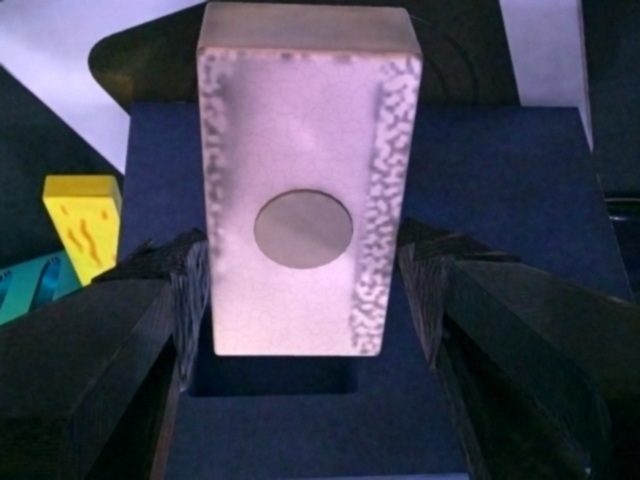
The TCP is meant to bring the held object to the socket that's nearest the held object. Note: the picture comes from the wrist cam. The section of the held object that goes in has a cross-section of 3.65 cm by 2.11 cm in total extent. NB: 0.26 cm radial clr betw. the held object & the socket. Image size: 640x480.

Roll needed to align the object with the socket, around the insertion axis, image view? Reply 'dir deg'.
ccw 2

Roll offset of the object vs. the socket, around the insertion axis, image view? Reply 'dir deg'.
cw 2

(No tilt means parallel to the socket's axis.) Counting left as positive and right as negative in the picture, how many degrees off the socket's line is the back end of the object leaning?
2°

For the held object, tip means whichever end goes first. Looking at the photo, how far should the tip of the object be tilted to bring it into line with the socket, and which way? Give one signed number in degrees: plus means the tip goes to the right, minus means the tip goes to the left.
-2°

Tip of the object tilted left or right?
Right

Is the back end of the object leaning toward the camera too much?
No

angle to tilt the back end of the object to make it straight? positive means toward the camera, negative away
+22°

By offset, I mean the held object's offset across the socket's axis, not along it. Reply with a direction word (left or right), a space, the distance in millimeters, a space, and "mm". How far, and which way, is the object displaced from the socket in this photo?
right 5 mm

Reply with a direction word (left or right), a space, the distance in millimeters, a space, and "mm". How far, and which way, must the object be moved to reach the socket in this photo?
left 5 mm

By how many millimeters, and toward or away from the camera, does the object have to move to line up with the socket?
1 mm away from the camera.

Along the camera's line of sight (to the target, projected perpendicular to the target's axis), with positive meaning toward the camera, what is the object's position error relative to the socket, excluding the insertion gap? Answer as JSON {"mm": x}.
{"mm": 1}
